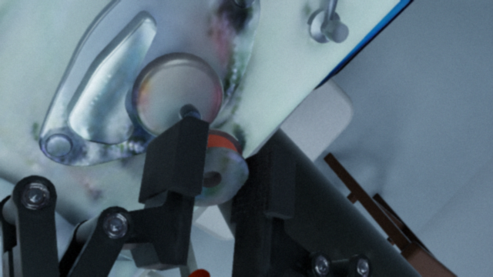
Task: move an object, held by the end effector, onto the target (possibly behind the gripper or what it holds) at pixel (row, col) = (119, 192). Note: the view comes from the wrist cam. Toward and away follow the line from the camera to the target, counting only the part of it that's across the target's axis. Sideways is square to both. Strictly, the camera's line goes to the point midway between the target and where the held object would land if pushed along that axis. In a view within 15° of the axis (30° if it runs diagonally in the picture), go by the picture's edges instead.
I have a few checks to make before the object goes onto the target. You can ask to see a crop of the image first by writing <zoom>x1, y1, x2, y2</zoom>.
<zoom>150, 90, 280, 220</zoom>
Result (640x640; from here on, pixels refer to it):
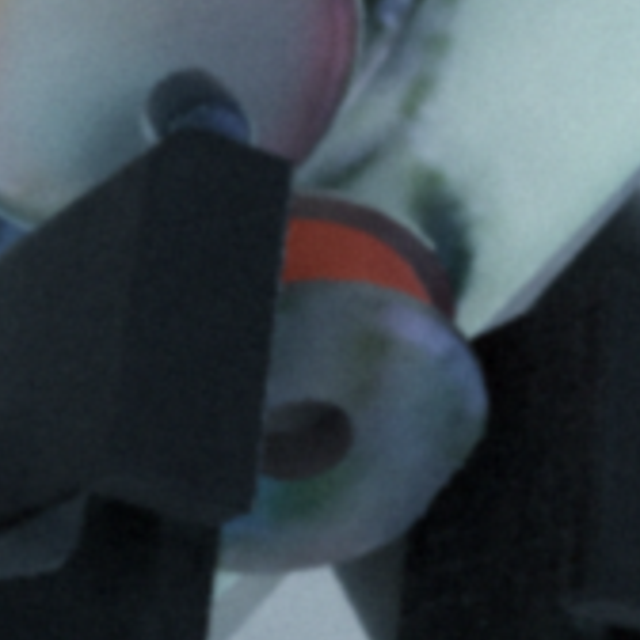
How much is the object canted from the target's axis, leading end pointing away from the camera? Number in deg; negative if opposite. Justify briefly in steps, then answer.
Leading end at (268, 332)
10 mm back along its center line: (298, 455)
If it were straight, that would be at (320, 423)
The difference has a component of 19.2 px away from the camera
At about 15.03 px/mm, that's 19.2 / 15.03 = 1.3 mm
Its back end leans asin(1.3 / 10) = 7° that way, so its leading end points toward the camera
Answer: -7
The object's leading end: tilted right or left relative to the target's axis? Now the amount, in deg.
11° right
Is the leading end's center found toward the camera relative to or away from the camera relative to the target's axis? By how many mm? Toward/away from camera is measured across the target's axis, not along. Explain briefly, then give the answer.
Leading end at (268, 332), target at (207, 144)
Gap along the axis ≈ 5.2 mm
Pushed straight on, it lands at (244, 290)
Its miss has a component of 145.4 px away from the camera
Scale that way ≈ 14.93 px/mm
Offset = 145.4 / 14.93 = 9.7 mm
Answer: 9.7 mm away
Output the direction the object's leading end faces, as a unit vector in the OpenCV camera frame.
[-0.22, -0.63, 0.75]
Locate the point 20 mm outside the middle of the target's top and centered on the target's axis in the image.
(309, 311)
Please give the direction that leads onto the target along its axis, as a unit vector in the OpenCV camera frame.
[-0.35, -0.45, 0.82]
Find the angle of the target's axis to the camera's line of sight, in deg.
29
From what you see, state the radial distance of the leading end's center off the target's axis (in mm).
10.0
